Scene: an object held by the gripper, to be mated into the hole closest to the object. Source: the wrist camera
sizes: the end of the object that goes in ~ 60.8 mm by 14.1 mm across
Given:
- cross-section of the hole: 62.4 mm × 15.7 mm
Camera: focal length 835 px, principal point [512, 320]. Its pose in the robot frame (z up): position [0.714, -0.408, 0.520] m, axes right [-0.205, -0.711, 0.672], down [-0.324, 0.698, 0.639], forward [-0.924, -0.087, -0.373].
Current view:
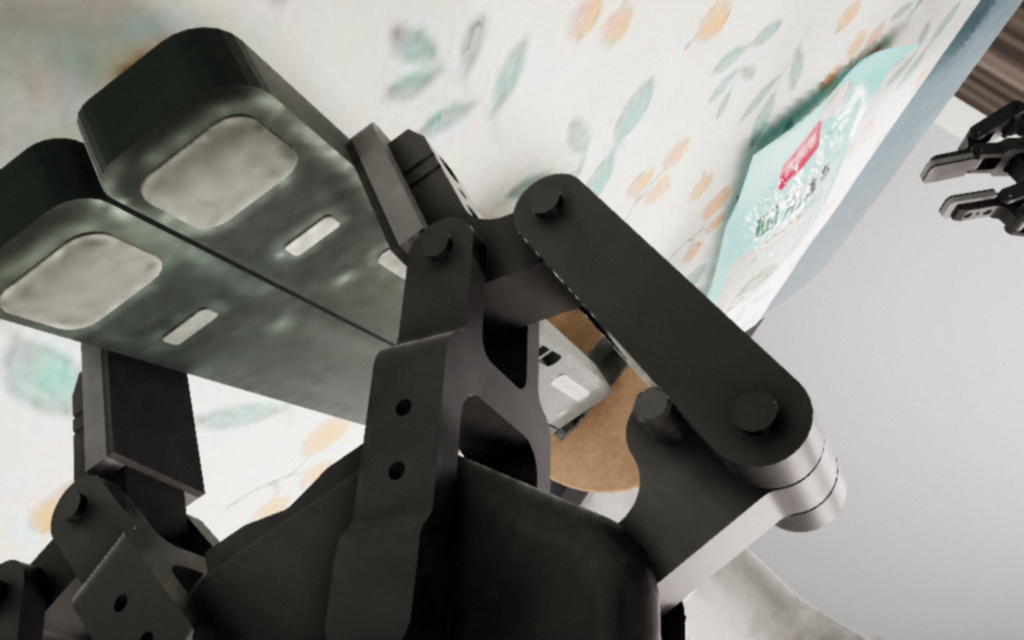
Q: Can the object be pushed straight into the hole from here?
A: Not yet. Swing the object's back end 9° down in the image and 4° farther from the camera, pivoting on its leading end. Turn it 13° counterclockwise, as seen from its back end. Shift the object 22.2 mm up in the image and 18.9 mm closer to the camera. Then guide it straight in.

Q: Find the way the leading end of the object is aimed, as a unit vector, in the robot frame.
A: [-0.99, -0.13, 0.04]

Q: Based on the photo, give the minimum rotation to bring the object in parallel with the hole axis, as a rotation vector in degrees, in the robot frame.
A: [1, -2, 9]

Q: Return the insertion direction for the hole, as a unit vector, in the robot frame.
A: [-0.96, -0.29, 0.00]

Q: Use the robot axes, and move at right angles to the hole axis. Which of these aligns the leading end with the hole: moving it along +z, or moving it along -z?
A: +z
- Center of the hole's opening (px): [598, 371]
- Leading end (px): [551, 416]
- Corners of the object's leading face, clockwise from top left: [494, 437], [593, 370], [609, 395], [508, 462]
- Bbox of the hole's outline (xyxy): [543, 307, 656, 434]
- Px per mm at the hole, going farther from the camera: 2.1
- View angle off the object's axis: 18°
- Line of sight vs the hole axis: 18°
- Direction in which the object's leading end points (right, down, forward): [0.32, 0.25, 0.91]
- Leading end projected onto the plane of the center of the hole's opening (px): [555, 416]
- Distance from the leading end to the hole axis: 29.1 mm
